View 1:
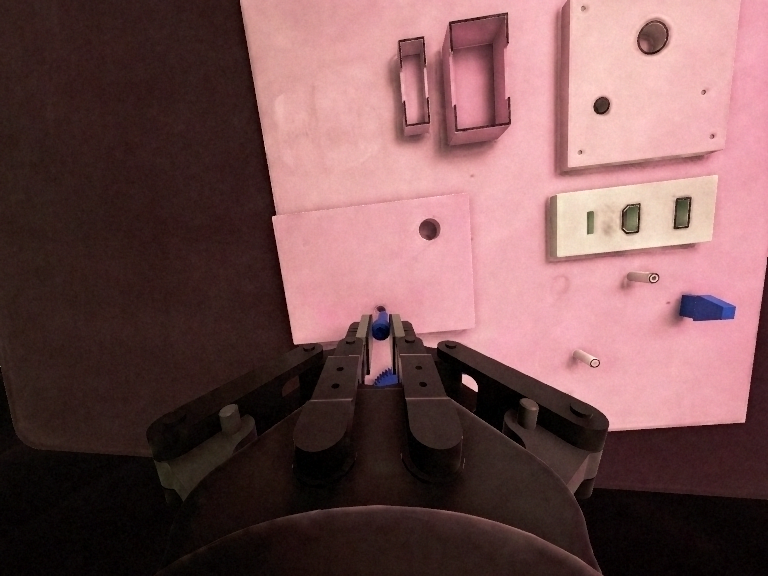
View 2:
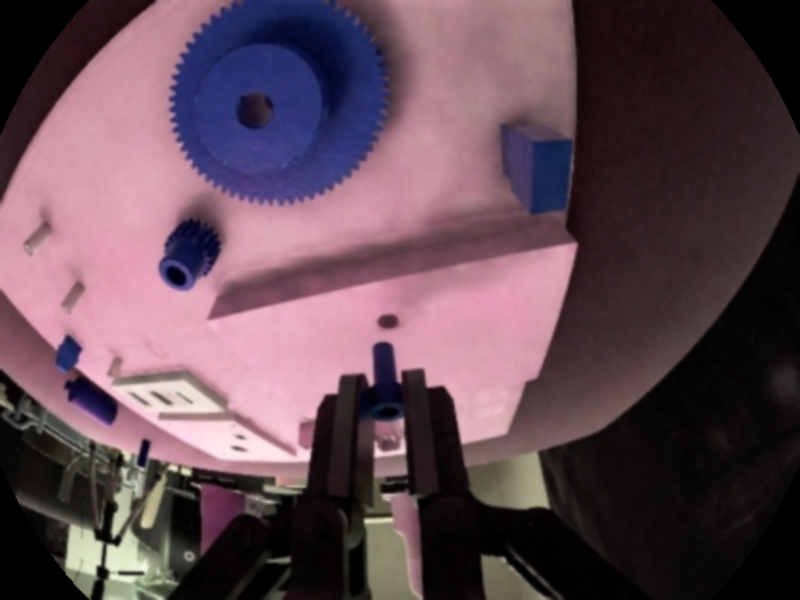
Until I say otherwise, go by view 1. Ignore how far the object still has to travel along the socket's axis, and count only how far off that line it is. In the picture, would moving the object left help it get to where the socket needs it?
Yes

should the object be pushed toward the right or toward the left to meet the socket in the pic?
toward the left

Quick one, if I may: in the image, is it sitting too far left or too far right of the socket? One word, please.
right

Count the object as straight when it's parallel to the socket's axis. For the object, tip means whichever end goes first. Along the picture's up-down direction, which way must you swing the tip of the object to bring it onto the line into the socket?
Downward

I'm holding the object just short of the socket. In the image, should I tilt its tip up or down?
Down

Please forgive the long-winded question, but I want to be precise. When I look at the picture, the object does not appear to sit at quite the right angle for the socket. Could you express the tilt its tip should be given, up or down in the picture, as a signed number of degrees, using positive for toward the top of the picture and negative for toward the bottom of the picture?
-7°
